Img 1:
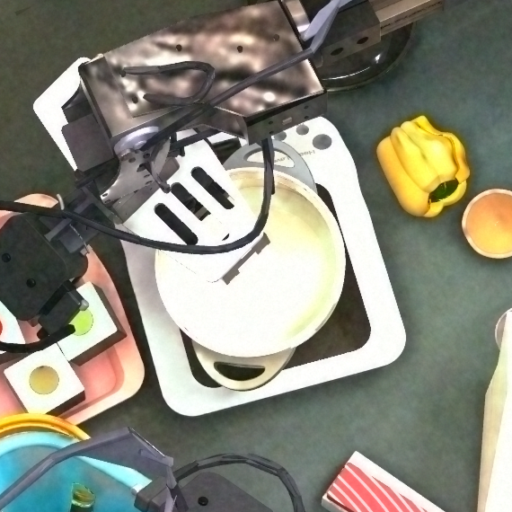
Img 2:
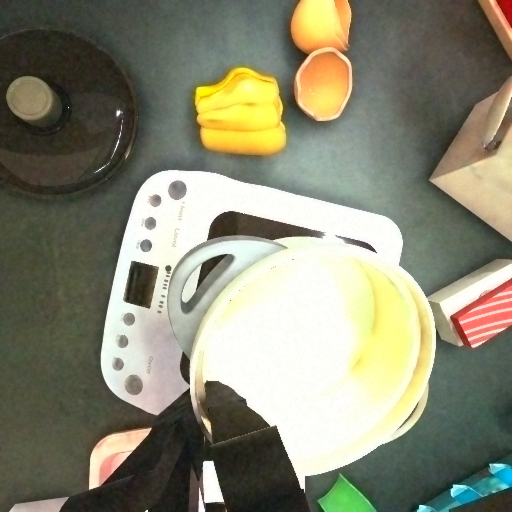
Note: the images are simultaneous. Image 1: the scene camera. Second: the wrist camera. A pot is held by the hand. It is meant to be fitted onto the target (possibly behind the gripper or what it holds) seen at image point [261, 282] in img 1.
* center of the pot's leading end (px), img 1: [262, 272]
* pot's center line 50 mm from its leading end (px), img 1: [250, 262]
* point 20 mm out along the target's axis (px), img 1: [262, 272]
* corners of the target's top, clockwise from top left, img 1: [110, 208], [349, 146], [415, 357], [170, 423]
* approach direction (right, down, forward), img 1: [-0.03, 0.33, 0.94]
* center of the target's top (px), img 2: [281, 313]
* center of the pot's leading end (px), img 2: [285, 317]
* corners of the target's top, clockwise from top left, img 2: [196, 168], [409, 219], [360, 448], [143, 414]
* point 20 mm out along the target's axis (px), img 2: [288, 320]
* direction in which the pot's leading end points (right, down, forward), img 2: [-0.21, -0.26, 0.94]
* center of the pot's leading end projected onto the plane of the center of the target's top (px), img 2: [280, 312]
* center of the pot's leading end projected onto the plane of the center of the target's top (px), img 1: [262, 280]

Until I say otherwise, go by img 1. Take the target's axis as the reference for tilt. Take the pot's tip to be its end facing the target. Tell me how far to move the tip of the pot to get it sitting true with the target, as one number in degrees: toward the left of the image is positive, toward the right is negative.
9°

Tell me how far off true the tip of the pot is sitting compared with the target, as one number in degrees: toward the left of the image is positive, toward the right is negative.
-9°

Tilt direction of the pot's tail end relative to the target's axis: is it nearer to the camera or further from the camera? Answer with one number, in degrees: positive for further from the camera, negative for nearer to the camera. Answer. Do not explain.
-12

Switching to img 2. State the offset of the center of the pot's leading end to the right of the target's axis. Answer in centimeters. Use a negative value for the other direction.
-0.09

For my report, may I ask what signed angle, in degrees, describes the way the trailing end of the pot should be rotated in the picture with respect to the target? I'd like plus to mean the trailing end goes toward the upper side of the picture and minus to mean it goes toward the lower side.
+14°

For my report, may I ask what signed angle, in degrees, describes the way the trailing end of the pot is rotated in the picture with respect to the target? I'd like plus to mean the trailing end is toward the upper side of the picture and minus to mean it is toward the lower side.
-14°
